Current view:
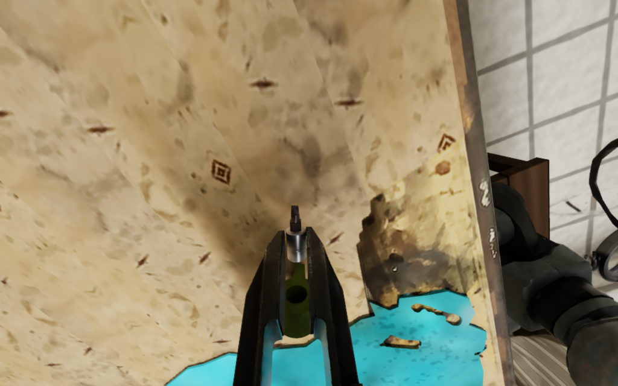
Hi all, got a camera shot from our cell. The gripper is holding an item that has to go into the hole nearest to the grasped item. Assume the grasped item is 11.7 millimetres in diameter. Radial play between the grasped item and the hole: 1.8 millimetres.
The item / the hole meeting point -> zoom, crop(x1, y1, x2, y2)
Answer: crop(210, 140, 400, 330)
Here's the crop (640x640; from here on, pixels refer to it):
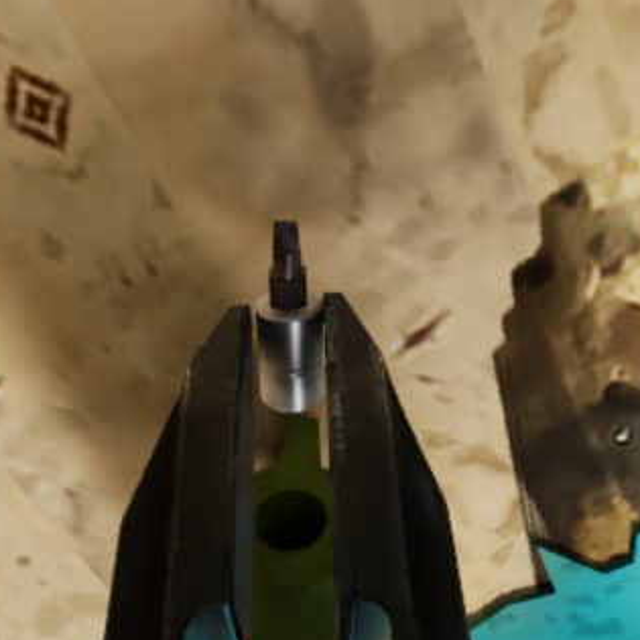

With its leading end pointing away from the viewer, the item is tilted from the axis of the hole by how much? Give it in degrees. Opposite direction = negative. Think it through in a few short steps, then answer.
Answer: If it were straight, the item would be seen about 52° from end-on
It's seen about 52° from end-on
Its rear end leans 52 - 52 = 0°
So: 0

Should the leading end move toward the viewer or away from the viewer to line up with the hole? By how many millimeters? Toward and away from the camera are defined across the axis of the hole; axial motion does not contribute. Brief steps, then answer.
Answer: Leading end at (292, 393), hole at (290, 518)
Gap along the axis ≈ 33.9 mm
Pushed straight in, it lands at (299, 530)
Its miss has a component of 12.3 px toward the viewer
Scale that way ≈ 4.0 px/mm
Offset = 12.3 / 4.0 = 3.1 mm
So: 3.1 mm away

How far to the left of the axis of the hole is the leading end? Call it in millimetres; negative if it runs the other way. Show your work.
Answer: Leading end at (292, 393), hole at (290, 518)
Gap along the axis ≈ 33.9 mm
Pushed straight in, it lands at (299, 530)
Its miss has a component of 8.5 px to the right
Scale that way ≈ 4.9 px/mm
Offset = 8.5 / 4.9 = 1.7 mm
So: -1.7

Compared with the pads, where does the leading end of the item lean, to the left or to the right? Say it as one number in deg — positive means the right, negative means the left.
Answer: 0

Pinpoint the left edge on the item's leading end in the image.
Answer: (261, 396)

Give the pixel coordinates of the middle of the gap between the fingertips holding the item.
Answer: (289, 304)

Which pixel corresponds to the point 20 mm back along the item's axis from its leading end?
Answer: (288, 299)

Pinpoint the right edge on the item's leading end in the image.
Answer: (324, 391)

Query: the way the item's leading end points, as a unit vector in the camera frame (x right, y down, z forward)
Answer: [0.02, 0.93, 0.35]

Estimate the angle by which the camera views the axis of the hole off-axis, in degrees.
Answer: 43

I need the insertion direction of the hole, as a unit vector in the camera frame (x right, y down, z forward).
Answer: [0.02, 0.93, 0.37]

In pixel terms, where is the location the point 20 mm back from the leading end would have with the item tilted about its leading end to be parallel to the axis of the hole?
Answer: (288, 300)

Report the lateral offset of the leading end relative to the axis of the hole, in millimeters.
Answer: 3.5
